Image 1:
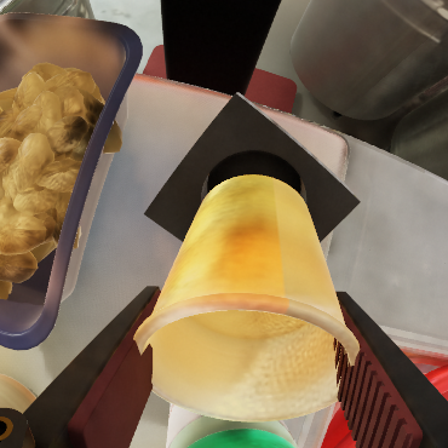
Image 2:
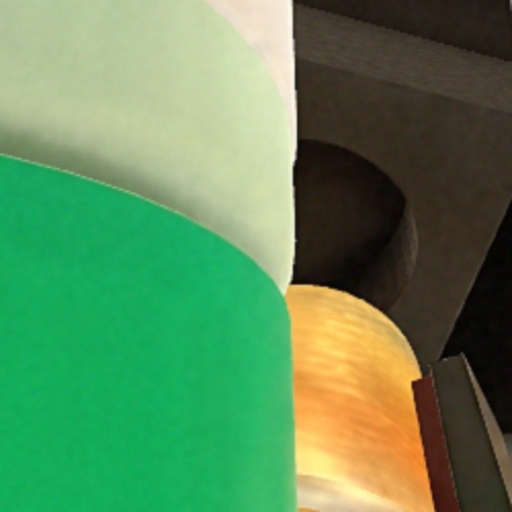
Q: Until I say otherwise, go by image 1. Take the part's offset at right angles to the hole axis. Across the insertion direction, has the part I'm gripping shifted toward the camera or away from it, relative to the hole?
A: It has shifted toward the camera.
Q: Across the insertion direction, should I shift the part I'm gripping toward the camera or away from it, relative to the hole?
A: I should shift it away from the camera.
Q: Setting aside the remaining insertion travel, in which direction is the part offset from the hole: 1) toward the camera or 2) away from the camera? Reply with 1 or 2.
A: 1
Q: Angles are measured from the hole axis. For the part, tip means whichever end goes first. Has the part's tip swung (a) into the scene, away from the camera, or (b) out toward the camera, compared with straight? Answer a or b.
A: b
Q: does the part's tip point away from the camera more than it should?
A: no
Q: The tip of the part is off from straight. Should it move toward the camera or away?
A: away
